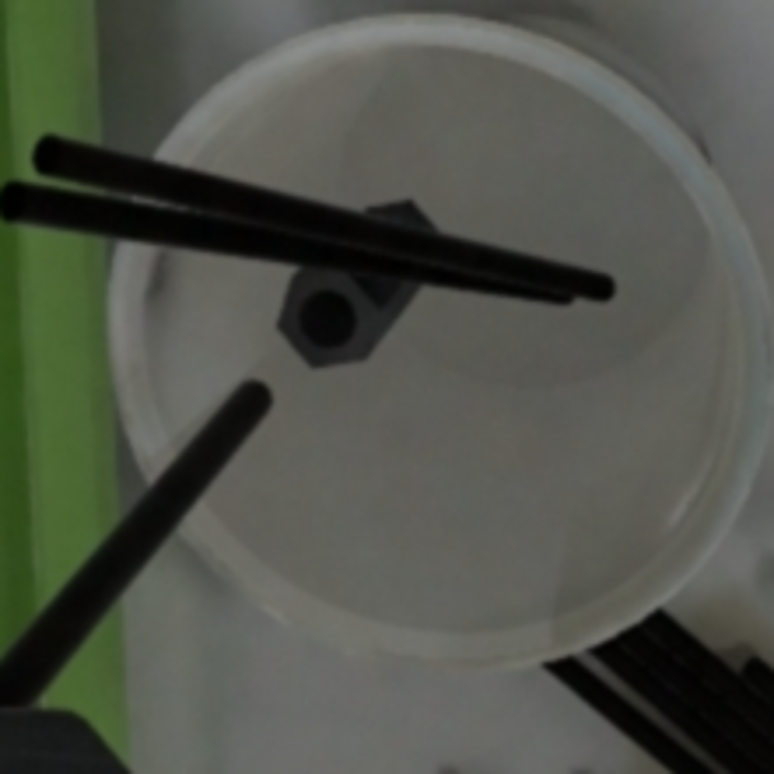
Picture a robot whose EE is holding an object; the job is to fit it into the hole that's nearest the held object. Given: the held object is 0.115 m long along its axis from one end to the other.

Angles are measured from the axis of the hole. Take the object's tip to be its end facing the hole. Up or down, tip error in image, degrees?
Up 4°
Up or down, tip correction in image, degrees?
Down 4°
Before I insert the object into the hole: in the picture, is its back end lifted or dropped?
Dropped
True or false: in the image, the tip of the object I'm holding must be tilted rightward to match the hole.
False
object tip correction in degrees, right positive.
-2
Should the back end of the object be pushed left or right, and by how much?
Right, 2°
